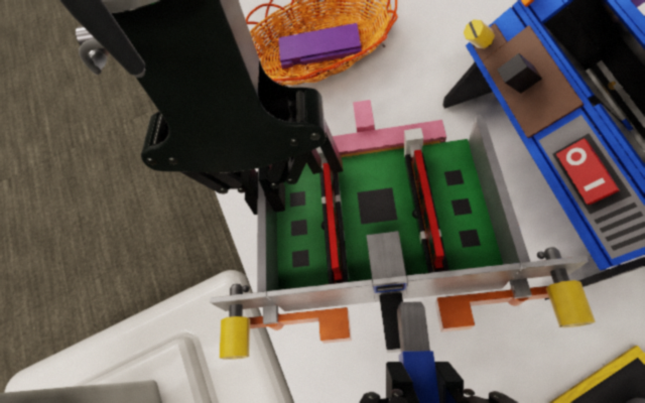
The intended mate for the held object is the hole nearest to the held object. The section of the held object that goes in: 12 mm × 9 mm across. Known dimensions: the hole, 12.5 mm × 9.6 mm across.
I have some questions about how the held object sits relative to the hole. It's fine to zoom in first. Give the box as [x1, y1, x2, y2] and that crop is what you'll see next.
[290, 223, 470, 403]
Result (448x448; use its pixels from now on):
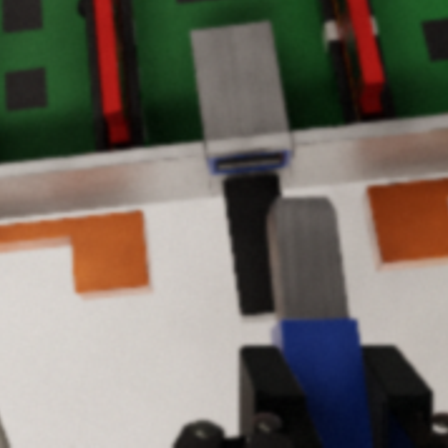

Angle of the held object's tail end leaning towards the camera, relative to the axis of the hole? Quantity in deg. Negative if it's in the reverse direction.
2

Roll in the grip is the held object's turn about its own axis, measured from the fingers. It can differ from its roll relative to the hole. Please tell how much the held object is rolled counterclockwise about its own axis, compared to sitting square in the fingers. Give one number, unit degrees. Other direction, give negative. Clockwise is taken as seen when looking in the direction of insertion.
0

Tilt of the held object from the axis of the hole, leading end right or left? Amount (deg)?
right, 3°

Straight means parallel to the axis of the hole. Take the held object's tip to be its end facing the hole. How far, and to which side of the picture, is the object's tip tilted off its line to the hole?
3° to the right

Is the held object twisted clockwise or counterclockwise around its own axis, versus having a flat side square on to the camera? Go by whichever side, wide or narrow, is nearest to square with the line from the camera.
clockwise

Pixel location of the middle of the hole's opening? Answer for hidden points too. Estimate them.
(250, 163)

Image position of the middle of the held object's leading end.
(298, 200)

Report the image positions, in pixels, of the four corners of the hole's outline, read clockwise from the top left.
(217, 160), (283, 153), (281, 165), (218, 172)

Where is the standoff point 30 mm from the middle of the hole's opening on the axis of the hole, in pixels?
(272, 317)

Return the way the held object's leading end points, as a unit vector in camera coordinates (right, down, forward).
[-0.01, -0.88, 0.48]

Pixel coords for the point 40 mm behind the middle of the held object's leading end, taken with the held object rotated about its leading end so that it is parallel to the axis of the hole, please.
(335, 424)

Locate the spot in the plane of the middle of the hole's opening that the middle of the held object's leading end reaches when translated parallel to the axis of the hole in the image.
(291, 155)

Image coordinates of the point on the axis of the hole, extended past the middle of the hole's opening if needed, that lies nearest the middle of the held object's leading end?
(256, 207)

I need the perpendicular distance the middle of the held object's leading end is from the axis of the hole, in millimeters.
8.7 mm
